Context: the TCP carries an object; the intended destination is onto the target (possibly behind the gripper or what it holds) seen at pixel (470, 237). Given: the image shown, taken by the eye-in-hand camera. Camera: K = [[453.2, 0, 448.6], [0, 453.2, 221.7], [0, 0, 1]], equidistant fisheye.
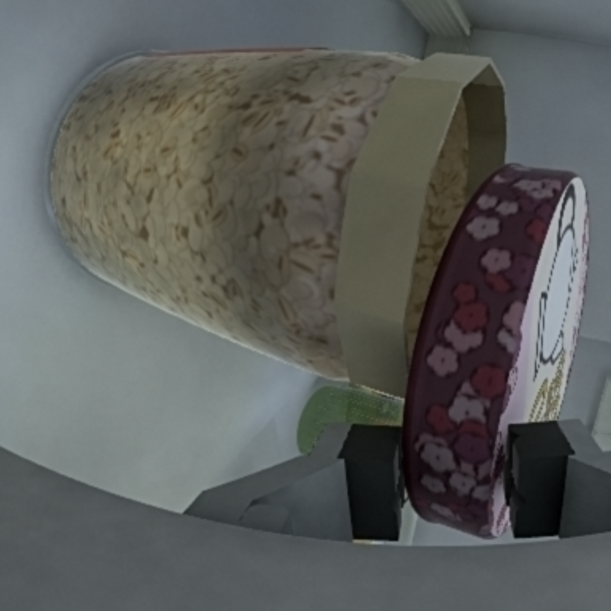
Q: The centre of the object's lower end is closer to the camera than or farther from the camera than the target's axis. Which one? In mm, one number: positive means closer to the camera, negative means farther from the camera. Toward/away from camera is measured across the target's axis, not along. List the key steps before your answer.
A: Leading end at (491, 347), target at (470, 237)
Gap along the axis ≈ 11.3 mm
Pushed straight on, it lands at (453, 338)
Its miss has a component of 6.3 px farther from the camera
Scale that way ≈ 0.68 px/mm
Offset = 6.3 / 0.68 = 9.3 mm
So: -9.3
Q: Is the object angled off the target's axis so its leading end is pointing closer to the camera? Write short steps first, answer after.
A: If it were straight, the object would be seen about 84° from end-on
It's seen about 74° from end-on
Its rear end leans 84 - 74 = 10° closer to the camera, so its leading end points farther from the camera
So: No
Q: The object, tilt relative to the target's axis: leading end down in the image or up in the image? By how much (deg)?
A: 1° down
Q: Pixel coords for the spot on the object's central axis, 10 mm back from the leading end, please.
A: (525, 354)
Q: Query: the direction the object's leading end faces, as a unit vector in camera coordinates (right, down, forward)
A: [-0.90, -0.12, 0.41]
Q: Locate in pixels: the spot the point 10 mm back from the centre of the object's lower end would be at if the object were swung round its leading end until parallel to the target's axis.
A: (526, 354)
